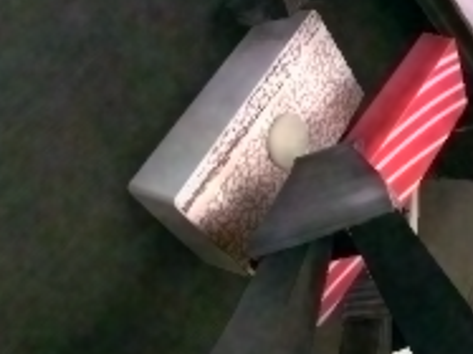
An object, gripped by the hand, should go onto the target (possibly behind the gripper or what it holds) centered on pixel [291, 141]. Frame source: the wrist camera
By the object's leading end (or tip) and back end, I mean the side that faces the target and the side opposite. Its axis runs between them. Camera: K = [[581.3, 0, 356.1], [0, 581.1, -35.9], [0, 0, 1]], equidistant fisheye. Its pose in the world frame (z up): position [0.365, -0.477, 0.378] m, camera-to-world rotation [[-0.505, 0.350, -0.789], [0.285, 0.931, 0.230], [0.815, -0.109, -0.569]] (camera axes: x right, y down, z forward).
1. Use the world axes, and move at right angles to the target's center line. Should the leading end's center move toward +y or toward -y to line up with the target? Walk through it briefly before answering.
Move toward the bottom of the picture ≈ -4.3 mm, along [0.63, 0.77, 0.00]
Move away from the viewer ≈ -1.2 mm, along [-0.77, 0.63, 0.00]
y: -4.3 × 0.77 + -1.2 × 0.63 = -4.1 mm
So: -y
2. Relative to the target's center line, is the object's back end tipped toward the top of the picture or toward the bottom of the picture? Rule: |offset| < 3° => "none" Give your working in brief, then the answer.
Leading end at (360, 166)
10 mm back along its center line: (395, 178)
If it were straight, that would be at (395, 169)
The difference has a component of 8.5 px toward the bottom of the picture
At about 4.17 px/mm, that's 8.5 / 4.17 = 2.0 mm
Its back end leans asin(2.0 / 10) = 12° that way, so its leading end points toward the top of the picture
So: down
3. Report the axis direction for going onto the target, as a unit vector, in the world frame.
[0.00, 0.00, -1.00]
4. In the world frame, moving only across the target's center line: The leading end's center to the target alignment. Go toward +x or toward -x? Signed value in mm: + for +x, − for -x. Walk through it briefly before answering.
Move toward the bottom of the picture ≈ -4.3 mm, along [0.63, 0.77, 0.00]
Move away from the viewer ≈ -1.2 mm, along [-0.77, 0.63, 0.00]
x: -4.3 × 0.63 + -1.2 × -0.77 = -1.8 mm
So: -1.8
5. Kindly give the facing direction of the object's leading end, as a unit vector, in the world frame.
[-0.08, -0.19, -0.98]
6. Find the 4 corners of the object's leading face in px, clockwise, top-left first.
(423, 30), (439, 94), (288, 311), (246, 262)
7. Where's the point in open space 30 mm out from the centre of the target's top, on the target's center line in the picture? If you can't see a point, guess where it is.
(387, 150)
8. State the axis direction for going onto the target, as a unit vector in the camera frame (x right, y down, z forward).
[-0.81, 0.11, 0.57]
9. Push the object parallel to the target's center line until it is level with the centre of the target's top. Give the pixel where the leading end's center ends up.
(292, 158)
